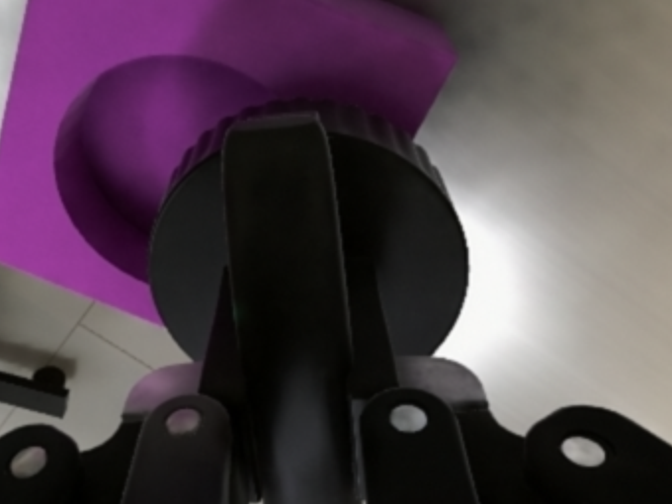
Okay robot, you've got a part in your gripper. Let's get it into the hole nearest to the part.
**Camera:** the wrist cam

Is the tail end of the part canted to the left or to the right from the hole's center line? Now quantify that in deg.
3° right
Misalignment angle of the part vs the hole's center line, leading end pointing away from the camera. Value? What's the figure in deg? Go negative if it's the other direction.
4
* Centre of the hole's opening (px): [182, 184]
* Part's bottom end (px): [303, 232]
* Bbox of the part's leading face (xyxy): [162, 96, 450, 347]
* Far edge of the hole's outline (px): [156, 287]
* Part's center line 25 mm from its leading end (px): [303, 290]
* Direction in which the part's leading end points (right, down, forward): [0.09, -0.38, 0.92]
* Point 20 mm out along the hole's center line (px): [163, 223]
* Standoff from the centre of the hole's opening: 11 mm
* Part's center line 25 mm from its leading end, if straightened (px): [295, 295]
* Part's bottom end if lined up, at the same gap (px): [172, 204]
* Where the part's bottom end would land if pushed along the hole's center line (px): [306, 210]
